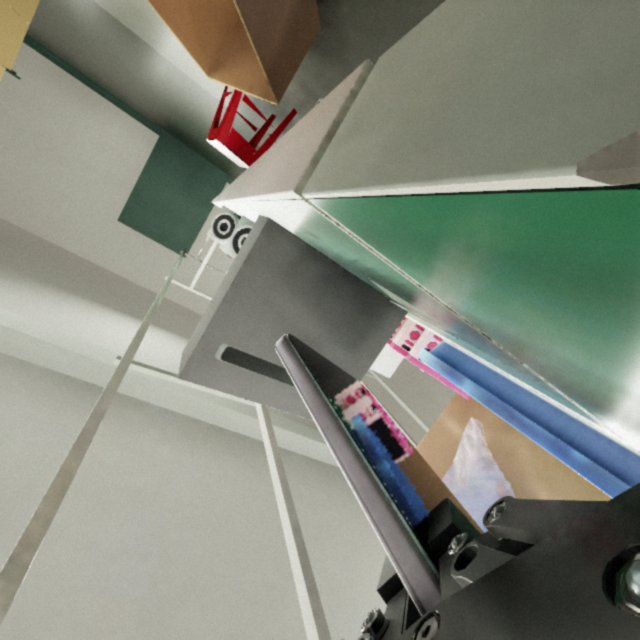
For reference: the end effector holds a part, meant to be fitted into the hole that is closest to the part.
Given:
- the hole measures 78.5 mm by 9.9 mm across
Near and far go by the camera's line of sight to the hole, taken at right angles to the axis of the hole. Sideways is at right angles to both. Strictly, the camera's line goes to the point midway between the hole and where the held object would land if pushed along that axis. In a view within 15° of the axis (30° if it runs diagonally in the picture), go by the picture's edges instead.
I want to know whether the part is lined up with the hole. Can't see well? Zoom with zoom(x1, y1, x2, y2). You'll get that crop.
zoom(130, 220, 470, 560)
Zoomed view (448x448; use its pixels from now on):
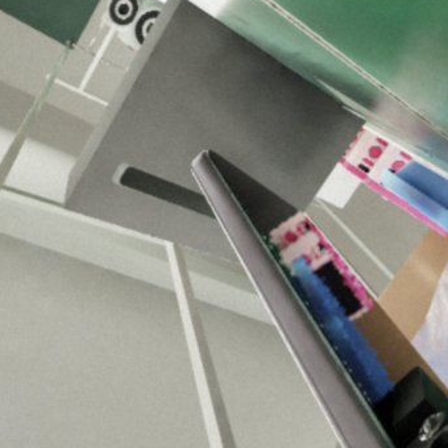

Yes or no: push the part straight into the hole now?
No. Tilt the part's tail end 12° toward the viewer, pivoting on its leading end. Twist it 11° anticlockwise, as seen from its tail end. Shift the part 24.9 mm to the left and 12.4 mm away from the viewer. Then guide it straight in.
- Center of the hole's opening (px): (197, 202)
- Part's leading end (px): (254, 190)
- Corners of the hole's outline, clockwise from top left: (128, 165), (263, 218), (253, 233), (117, 183)
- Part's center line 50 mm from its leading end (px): (323, 287)
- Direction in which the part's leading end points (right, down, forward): [-0.43, -0.50, 0.75]
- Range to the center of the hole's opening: 19.0 cm
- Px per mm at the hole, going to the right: 2.1
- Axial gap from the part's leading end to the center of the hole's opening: 30.8 mm
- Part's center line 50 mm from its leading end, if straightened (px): (311, 273)
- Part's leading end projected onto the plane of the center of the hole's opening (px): (232, 159)
